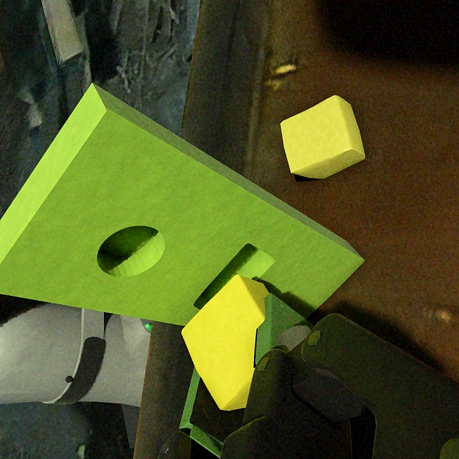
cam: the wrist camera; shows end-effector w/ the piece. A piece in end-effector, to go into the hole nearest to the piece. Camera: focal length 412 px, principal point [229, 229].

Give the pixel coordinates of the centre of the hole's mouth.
[232, 283]
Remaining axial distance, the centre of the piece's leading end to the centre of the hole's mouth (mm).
8.5 mm
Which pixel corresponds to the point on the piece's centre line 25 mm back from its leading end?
[250, 362]
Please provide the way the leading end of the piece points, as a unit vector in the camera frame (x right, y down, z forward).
[-0.45, -0.68, 0.58]
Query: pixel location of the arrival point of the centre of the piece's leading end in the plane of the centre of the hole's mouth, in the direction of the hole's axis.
[211, 292]
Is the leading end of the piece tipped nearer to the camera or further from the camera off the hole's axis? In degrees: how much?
nearer, 5°
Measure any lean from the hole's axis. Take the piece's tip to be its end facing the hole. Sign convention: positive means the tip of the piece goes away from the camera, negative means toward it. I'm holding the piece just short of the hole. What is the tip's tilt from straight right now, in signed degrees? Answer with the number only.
-5
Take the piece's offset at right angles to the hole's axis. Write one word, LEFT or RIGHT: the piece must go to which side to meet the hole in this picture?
RIGHT
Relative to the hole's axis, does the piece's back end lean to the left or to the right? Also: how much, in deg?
0°
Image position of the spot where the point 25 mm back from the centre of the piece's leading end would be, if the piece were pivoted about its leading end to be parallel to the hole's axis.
[248, 361]
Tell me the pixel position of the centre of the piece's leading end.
[219, 307]
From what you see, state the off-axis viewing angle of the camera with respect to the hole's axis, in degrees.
56°
